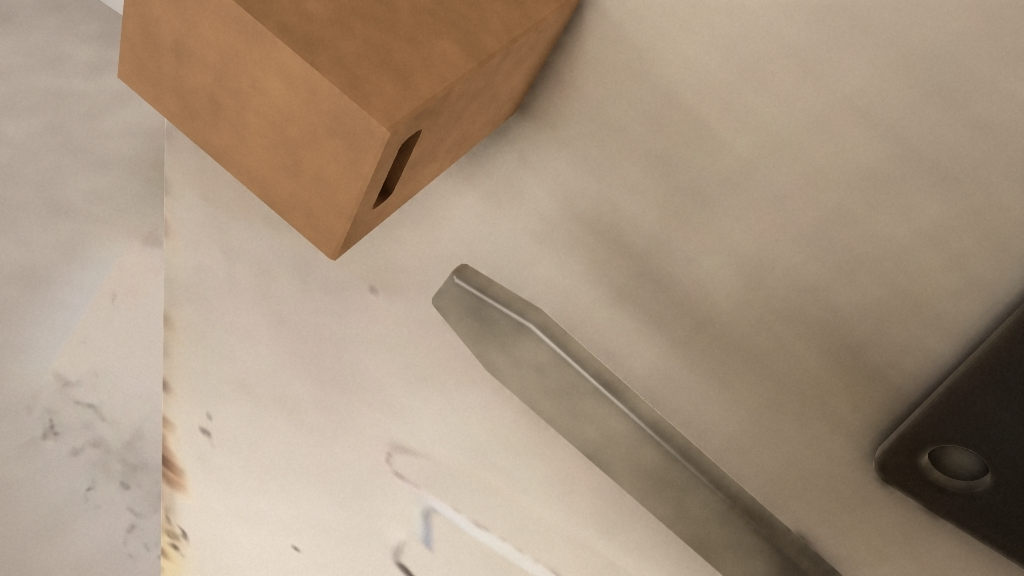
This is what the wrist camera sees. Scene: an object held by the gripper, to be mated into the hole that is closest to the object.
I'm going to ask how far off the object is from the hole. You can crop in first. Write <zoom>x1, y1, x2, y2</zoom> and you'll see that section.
<zoom>310, 40, 810, 540</zoom>
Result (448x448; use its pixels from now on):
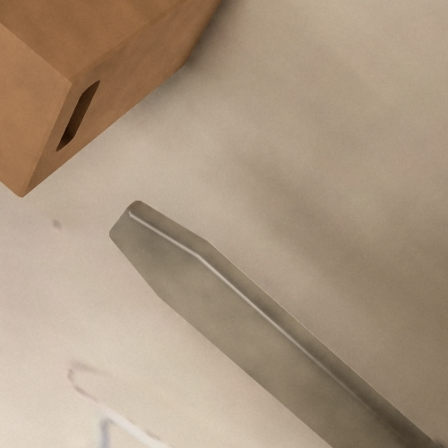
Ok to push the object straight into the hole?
Not yet. Swing the object's rear end 3.7° towards the camera, pivoting on its leading end. Turn it 4.3° counterclockwise, as seen from its rear end. Move the object 6.1 mm up in the image and 2.7 mm towards the camera. Then guide it straight in.
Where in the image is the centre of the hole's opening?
(77, 117)
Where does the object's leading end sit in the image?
(121, 215)
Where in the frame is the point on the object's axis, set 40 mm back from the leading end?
(351, 417)
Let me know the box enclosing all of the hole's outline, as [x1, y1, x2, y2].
[56, 80, 100, 151]
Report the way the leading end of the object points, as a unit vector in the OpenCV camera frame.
[-0.75, -0.66, 0.00]
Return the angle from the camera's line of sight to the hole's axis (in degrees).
76.2°
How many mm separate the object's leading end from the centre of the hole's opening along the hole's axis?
12.2 mm
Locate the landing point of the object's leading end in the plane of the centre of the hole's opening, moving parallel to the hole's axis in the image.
(50, 156)
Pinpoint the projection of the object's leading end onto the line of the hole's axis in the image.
(149, 177)
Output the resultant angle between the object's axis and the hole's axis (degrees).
3.8°
